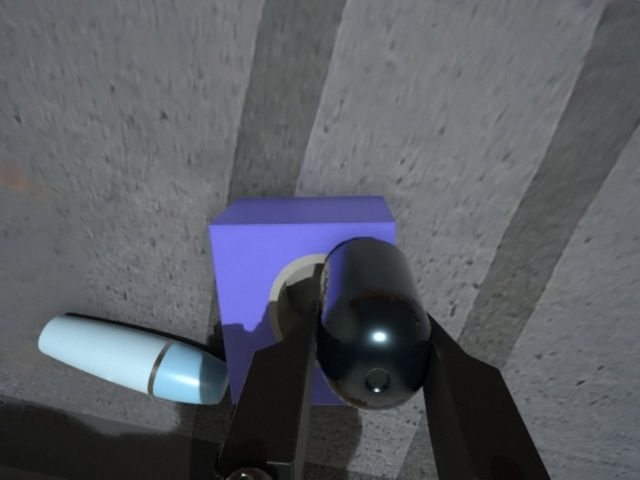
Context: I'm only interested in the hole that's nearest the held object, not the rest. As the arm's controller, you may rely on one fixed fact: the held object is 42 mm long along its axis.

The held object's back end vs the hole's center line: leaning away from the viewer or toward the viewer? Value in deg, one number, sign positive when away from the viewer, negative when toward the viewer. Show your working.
Leading end at (366, 288)
30 mm back along its center line: (373, 347)
If it were straight, that would be at (374, 340)
The difference has a component of 7.6 px away from the viewer
At about 3.22 px/mm, that's 7.6 / 3.22 = 2.4 mm
Its back end leans asin(2.4 / 30) = 5° that way, so its leading end points toward the viewer
=> 5
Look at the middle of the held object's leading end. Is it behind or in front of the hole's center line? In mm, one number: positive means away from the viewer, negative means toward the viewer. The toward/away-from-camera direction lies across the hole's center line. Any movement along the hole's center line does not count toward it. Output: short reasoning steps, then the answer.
Leading end at (366, 288), hole at (323, 314)
Gap along the axis ≈ 6.1 mm
Pushed straight in, it lands at (365, 280)
Its miss has a component of 33.0 px toward the viewer
Scale that way ≈ 2.47 px/mm
Offset = 33.0 / 2.47 = 13.4 mm
=> -13.4
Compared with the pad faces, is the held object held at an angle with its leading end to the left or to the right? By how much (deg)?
2 degrees left
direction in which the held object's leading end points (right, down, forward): [0.05, -0.41, 0.91]
